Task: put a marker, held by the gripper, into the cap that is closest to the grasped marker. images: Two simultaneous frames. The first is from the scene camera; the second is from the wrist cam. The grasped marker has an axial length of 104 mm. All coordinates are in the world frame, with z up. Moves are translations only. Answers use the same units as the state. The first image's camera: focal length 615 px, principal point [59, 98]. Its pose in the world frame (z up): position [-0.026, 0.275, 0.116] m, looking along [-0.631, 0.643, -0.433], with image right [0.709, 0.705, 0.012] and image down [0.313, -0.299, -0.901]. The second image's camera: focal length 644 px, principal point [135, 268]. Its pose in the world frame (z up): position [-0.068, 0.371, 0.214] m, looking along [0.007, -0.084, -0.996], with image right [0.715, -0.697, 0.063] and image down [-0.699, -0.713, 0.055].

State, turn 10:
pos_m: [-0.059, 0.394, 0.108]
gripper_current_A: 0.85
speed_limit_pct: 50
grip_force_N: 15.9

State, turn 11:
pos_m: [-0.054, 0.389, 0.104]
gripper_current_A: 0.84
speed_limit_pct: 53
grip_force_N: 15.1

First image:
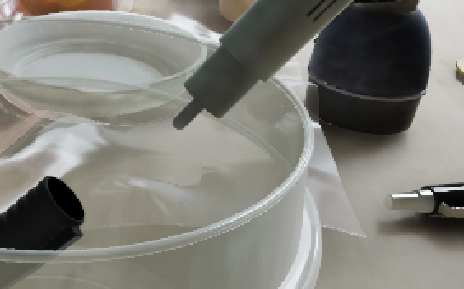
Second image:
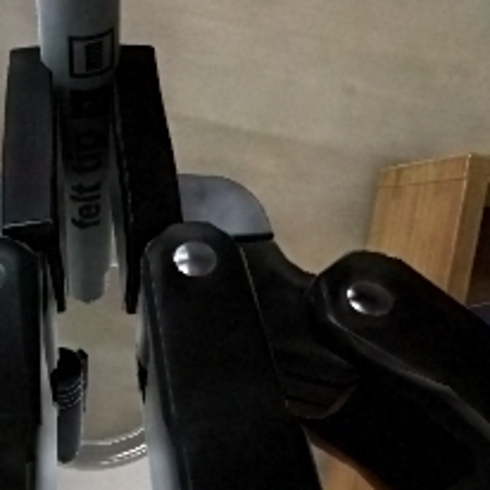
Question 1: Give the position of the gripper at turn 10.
[-0.059, 0.394, 0.108]
